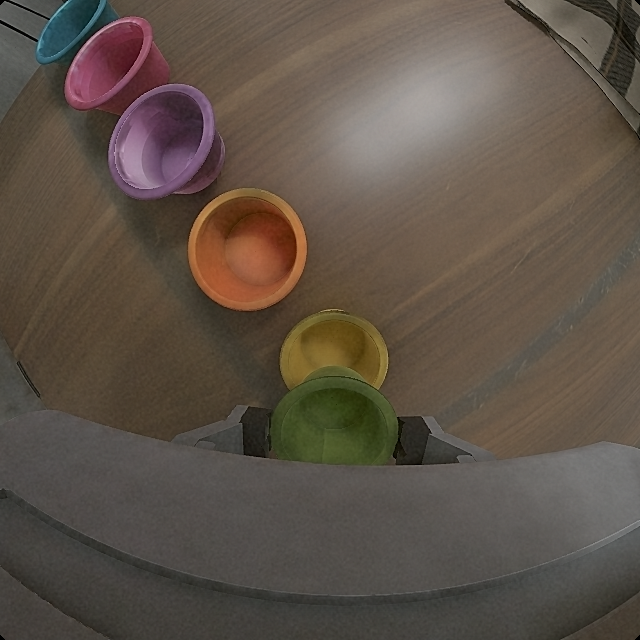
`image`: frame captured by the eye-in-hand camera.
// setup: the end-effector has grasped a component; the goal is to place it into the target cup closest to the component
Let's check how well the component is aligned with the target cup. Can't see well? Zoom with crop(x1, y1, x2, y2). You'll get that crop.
crop(220, 290, 440, 510)
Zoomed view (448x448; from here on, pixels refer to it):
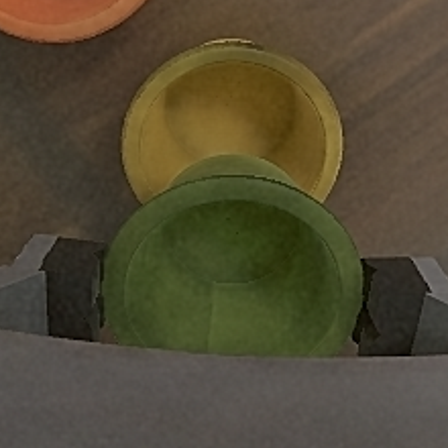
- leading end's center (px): [232, 223]
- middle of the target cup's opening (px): [232, 153]
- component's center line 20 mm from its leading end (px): [232, 260]
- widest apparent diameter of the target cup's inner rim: 187 px
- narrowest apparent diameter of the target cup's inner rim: 172 px
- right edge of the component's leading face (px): [307, 220]
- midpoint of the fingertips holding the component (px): [232, 280]
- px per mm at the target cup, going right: 4.0
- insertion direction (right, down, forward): [0.03, -0.24, 0.97]
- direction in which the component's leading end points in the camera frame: [0.04, -0.15, 0.99]
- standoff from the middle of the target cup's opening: 0.9 cm
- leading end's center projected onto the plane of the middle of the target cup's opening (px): [232, 206]
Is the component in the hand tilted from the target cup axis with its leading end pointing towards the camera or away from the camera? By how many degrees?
5° away
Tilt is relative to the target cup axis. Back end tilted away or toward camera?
toward
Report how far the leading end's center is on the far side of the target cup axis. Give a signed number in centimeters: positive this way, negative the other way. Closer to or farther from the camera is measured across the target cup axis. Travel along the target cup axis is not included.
1.5
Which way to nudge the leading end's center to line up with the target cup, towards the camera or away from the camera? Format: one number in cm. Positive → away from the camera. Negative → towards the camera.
-1.5
